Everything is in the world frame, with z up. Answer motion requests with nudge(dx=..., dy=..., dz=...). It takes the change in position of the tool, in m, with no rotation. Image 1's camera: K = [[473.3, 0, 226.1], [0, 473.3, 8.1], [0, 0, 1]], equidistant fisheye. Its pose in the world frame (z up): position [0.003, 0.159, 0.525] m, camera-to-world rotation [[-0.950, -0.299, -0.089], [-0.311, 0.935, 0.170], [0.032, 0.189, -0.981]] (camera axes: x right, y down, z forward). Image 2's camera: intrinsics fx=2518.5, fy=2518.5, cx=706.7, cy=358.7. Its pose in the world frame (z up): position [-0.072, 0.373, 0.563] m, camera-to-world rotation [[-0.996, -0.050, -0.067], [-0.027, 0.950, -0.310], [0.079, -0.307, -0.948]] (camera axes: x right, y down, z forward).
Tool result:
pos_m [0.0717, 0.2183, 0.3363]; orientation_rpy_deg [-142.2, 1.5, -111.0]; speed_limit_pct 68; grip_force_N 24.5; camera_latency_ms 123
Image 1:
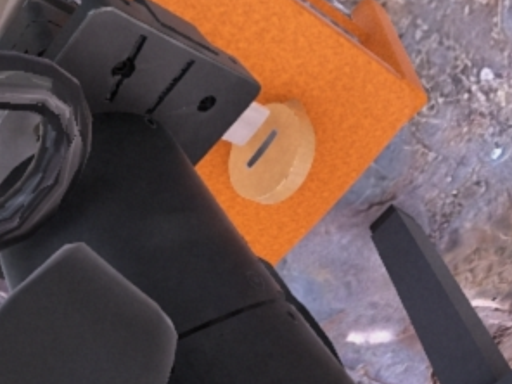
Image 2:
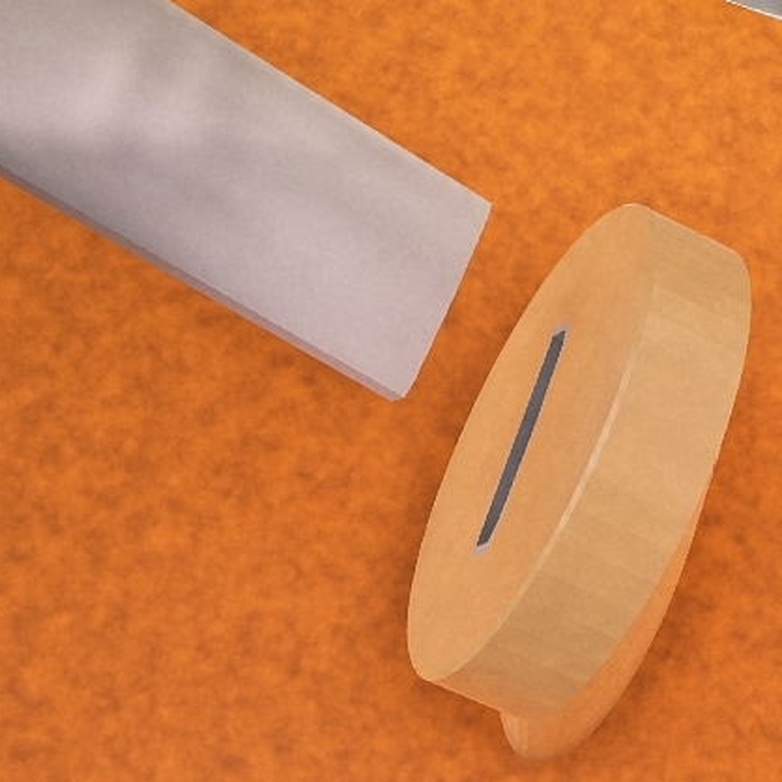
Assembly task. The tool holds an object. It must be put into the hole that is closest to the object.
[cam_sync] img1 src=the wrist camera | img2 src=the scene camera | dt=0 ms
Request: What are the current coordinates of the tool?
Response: [0.0717, 0.2183, 0.3363]
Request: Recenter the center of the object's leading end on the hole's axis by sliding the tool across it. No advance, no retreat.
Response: nudge(dx=0.0034, dy=0.0113, dz=0.0001)
